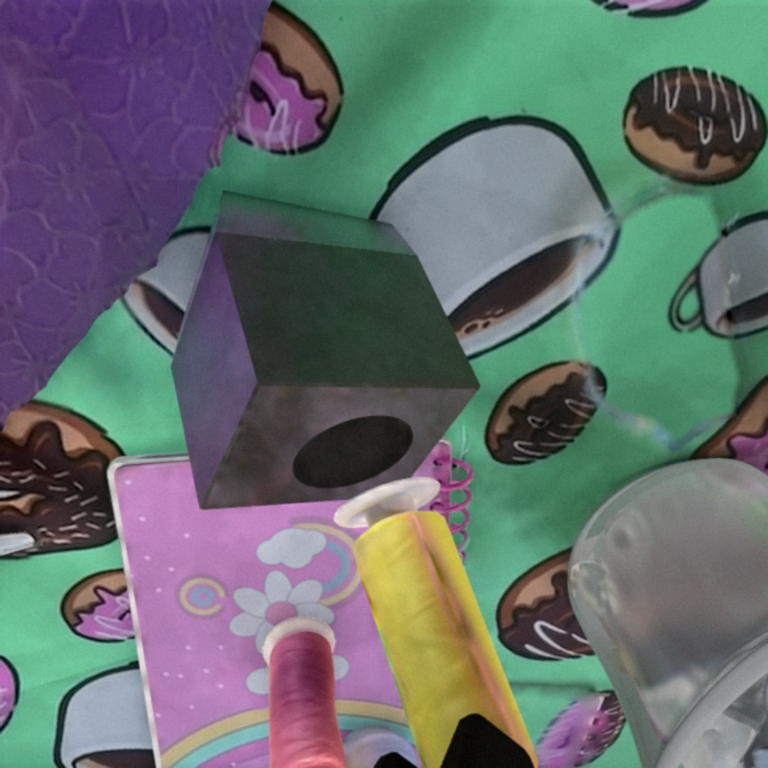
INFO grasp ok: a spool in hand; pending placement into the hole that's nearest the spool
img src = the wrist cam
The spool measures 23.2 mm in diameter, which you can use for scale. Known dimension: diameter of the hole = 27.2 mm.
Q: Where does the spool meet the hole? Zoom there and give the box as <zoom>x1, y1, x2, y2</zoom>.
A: <zoom>190, 270, 630, 710</zoom>
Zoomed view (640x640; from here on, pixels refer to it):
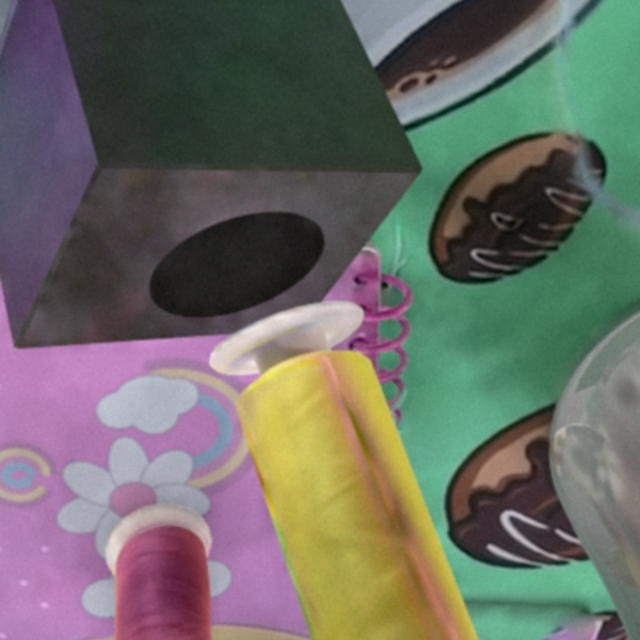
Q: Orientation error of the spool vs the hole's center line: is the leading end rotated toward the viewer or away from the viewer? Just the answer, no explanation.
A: toward
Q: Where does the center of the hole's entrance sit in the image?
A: [238, 267]
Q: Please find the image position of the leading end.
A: [285, 334]
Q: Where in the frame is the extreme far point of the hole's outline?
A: [253, 307]
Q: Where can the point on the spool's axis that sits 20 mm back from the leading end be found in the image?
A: [333, 470]
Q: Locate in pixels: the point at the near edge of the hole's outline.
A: [221, 221]
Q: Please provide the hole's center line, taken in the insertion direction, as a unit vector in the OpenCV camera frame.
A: [-0.31, -0.78, 0.55]
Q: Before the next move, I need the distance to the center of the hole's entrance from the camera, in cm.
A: 16.5 cm
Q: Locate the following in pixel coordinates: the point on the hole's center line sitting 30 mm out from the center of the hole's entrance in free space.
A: [303, 454]
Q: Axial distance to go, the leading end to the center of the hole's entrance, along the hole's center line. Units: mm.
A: 12.7 mm
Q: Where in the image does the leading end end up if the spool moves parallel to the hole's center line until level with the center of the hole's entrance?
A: [258, 260]
